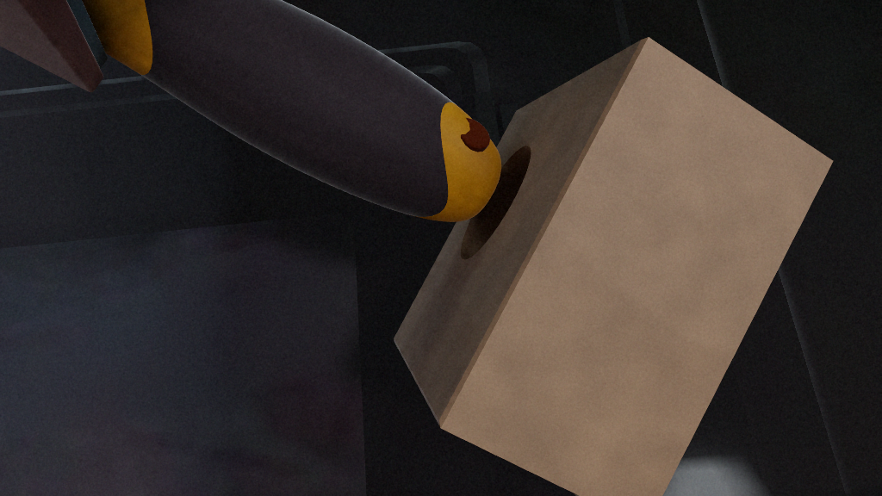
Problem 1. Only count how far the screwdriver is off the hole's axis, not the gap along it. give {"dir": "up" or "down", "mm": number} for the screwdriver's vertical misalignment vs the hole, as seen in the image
{"dir": "up", "mm": 1.5}
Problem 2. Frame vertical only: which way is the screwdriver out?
Toward the top
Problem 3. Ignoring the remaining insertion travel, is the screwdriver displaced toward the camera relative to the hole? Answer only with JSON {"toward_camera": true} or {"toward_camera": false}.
{"toward_camera": false}
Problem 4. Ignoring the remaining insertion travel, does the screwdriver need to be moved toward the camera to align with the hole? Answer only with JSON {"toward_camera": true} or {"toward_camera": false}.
{"toward_camera": true}
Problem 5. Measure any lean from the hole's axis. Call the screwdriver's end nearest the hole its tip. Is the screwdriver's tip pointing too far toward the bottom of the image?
No
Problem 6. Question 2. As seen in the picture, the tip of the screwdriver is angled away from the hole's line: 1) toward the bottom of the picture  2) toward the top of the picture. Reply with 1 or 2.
2
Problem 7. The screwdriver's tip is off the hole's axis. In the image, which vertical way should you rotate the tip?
Down
